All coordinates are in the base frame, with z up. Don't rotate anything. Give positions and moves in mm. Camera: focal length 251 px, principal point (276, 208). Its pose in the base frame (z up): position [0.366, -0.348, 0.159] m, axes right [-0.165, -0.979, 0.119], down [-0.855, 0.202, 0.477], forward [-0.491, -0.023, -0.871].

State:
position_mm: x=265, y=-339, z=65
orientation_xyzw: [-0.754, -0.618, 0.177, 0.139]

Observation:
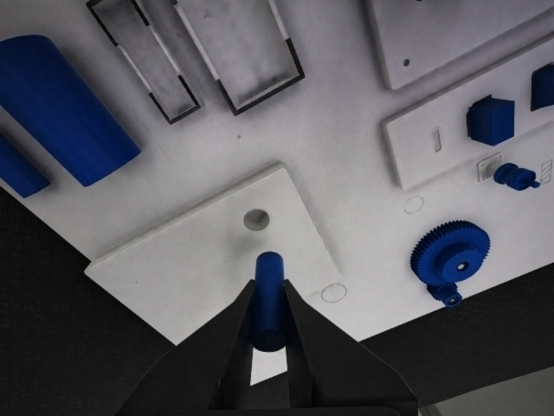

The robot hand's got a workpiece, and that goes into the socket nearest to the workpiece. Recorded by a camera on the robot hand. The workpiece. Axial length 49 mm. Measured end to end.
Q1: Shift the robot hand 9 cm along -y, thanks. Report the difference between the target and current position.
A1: x=0, y=-90, z=0
